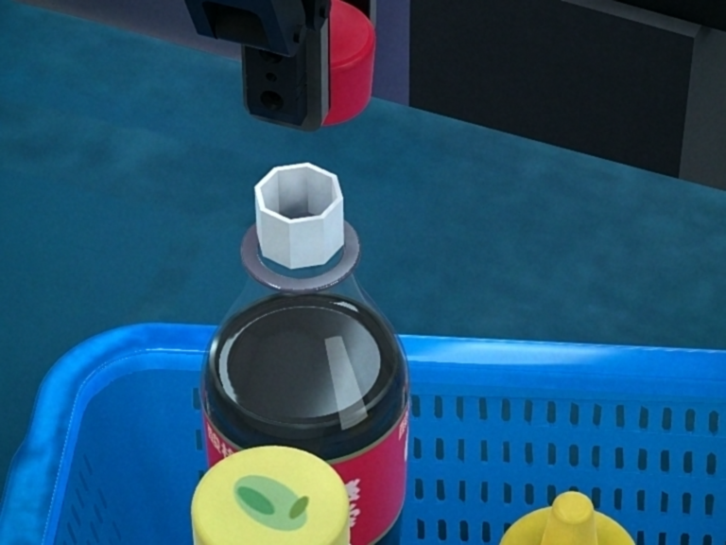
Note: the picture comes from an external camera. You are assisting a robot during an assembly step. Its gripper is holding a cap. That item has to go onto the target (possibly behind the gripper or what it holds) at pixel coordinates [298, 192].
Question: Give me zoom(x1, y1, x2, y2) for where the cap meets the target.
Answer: zoom(210, 10, 450, 250)
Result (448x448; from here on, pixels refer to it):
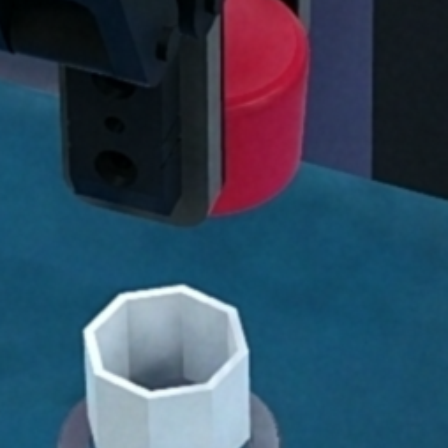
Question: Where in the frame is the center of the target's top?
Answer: [165, 341]
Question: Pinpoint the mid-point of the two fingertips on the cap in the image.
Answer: [188, 86]
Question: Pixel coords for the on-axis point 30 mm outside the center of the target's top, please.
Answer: [160, 187]
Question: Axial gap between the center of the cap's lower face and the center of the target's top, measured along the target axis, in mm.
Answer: 32.4 mm
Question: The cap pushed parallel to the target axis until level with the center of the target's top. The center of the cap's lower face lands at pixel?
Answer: [201, 310]
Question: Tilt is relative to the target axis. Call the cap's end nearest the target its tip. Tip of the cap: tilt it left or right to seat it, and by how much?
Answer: Right by 4°
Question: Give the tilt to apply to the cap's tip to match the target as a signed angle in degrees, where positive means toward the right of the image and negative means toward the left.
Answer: +4°
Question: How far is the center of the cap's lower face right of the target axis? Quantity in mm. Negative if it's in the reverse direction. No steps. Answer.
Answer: 5.4
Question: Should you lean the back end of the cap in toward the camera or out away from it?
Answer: away
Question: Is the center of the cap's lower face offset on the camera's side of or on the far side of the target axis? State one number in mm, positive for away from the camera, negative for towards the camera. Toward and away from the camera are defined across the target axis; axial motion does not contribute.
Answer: 6.5
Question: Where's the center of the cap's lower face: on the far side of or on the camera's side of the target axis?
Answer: Far side
